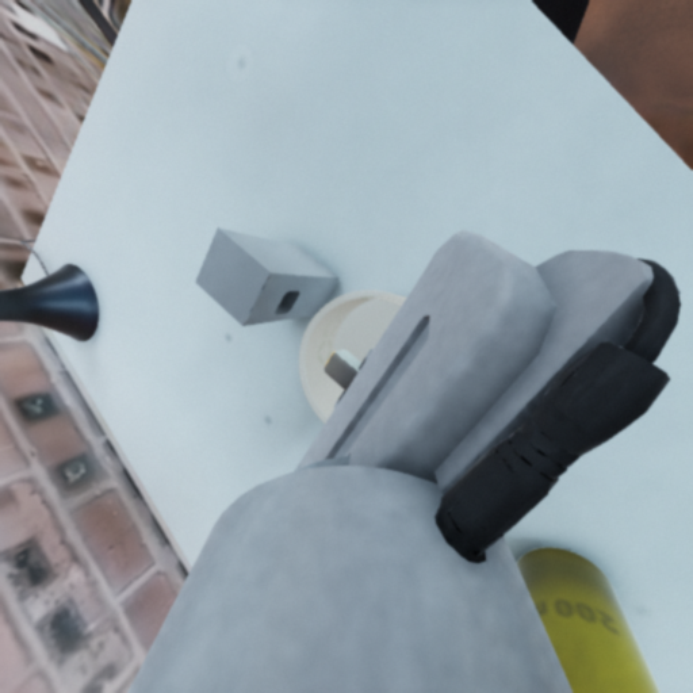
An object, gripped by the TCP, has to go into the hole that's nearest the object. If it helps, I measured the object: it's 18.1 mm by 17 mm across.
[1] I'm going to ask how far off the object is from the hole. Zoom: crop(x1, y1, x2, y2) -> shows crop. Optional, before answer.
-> crop(240, 270, 390, 420)
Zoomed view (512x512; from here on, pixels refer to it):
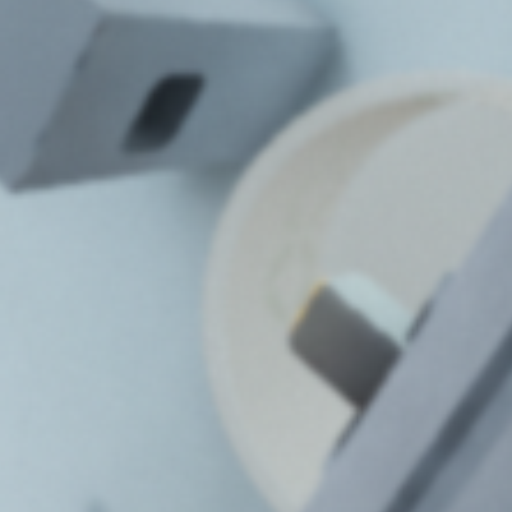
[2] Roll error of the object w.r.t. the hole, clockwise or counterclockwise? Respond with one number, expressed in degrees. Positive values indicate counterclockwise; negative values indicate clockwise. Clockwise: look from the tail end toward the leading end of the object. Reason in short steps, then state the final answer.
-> Across its leading end, its midline runs from (298, 335) to (336, 271)
Matched to the hole, that would run from (298, 335) to (336, 271)
So it's rolled about 0°
Final answer: 0
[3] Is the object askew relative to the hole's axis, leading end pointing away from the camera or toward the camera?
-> away
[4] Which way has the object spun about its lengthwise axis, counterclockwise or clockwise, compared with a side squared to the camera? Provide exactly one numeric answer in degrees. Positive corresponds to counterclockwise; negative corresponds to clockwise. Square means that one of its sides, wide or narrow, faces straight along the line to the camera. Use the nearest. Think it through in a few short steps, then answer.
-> Across its leading end, its midline runs from (298, 335) to (336, 271)
Square to the camera, that would run from (291, 335) to (343, 273)
So it's rolled about 26° counterclockwise
Final answer: 26
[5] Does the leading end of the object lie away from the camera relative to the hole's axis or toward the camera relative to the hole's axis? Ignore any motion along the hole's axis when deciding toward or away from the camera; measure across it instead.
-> away
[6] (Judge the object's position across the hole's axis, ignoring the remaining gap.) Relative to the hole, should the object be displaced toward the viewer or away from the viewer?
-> Toward the viewer
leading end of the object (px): (317, 304)
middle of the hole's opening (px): (164, 114)
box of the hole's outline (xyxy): [121, 74, 205, 154]
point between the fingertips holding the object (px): (422, 380)
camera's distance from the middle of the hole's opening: 21.3 cm
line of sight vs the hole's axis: 64°
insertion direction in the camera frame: [-0.74, -0.64, 0.21]
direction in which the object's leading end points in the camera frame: [-0.73, -0.60, 0.34]
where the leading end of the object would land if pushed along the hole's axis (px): (152, 159)
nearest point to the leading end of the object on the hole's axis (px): (337, 263)
